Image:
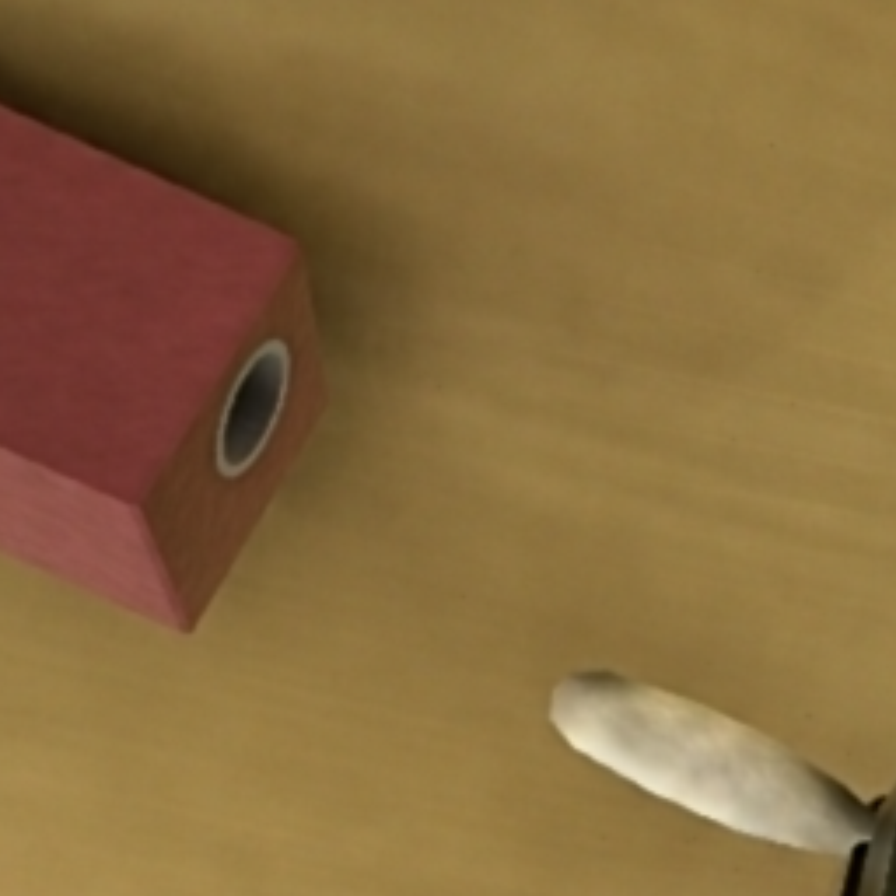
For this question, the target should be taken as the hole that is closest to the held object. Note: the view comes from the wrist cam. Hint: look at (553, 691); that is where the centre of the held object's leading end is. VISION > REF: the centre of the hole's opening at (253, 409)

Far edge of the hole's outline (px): (271, 420)
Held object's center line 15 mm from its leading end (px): (772, 792)
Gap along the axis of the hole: 25.5 mm
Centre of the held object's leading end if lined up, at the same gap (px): (616, 573)
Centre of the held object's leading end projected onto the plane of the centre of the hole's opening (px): (175, 521)
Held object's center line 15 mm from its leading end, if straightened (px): (773, 790)
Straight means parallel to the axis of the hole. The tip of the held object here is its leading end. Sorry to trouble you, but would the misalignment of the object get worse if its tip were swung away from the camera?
No
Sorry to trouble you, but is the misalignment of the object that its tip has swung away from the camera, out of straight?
No
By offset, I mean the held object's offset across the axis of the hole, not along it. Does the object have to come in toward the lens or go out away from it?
out
